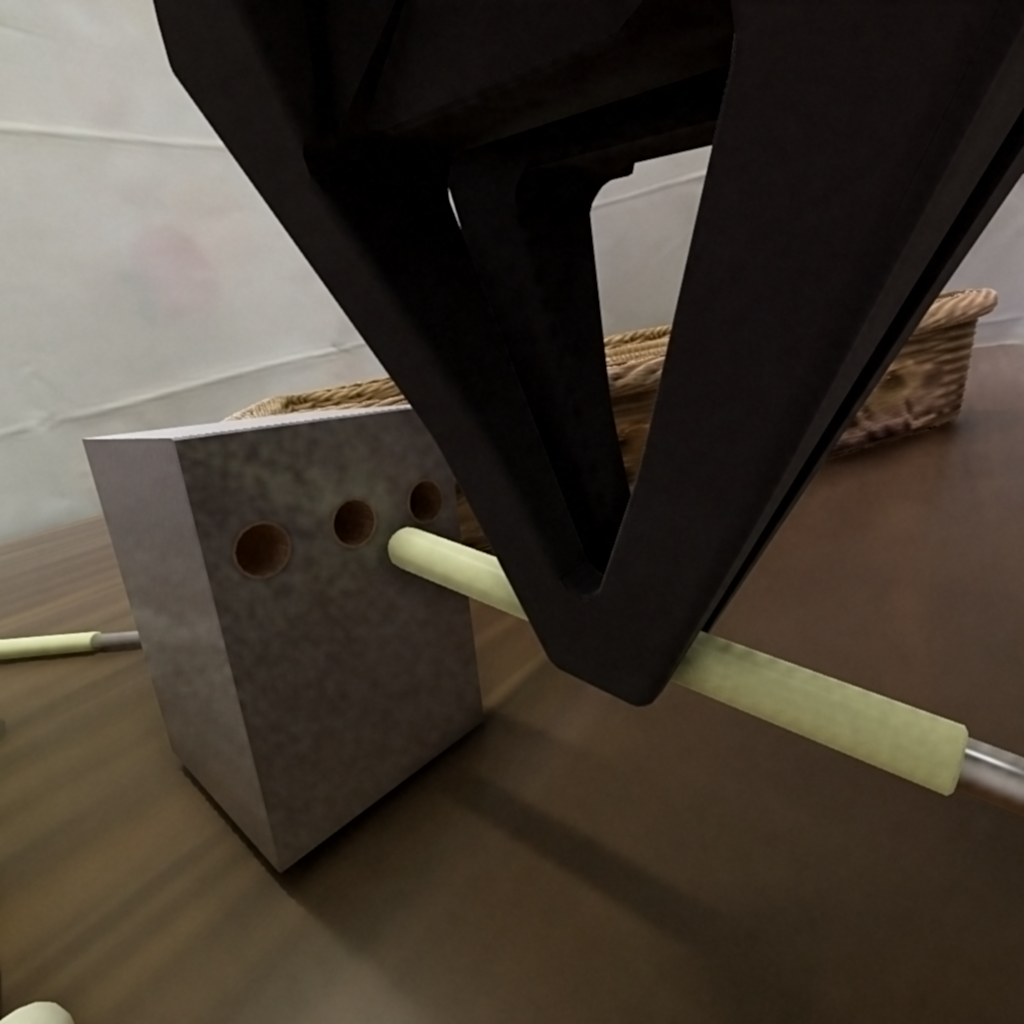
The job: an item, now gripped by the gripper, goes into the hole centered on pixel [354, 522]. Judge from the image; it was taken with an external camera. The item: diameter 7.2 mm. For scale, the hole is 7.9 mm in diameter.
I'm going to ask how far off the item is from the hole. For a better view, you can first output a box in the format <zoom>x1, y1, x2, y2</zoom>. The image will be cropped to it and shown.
<zoom>330, 450, 560, 680</zoom>
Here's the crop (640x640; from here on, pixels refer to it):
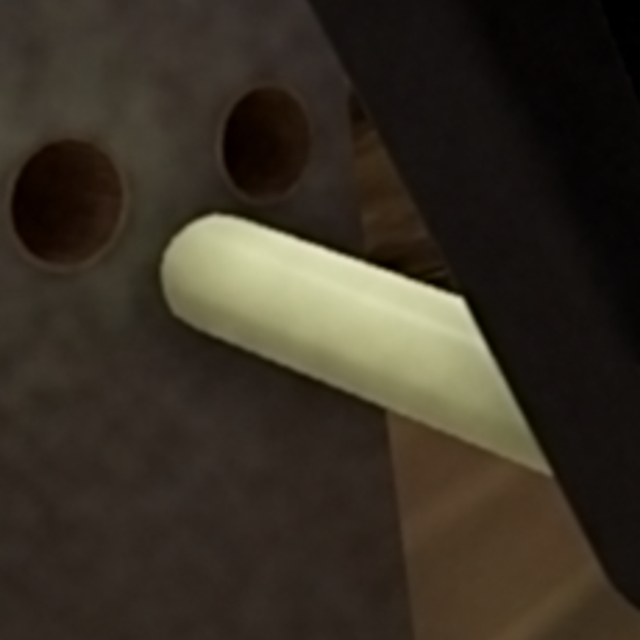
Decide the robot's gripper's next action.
Swing the item's back end 6.3 deg toward the top of the picture and 2.3 deg toward the viewer, pivoting on its leading end. Shift the item 2 mm toward the top of the picture and 8 mm toward the viewer. Then guide it straight in.
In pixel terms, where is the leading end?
(192, 263)
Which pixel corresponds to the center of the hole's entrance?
(68, 202)
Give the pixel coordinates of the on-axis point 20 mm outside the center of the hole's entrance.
(276, 239)
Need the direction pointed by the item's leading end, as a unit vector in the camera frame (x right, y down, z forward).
[-0.75, -0.20, 0.63]
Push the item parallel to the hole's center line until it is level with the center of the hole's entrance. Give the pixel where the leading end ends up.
(165, 257)
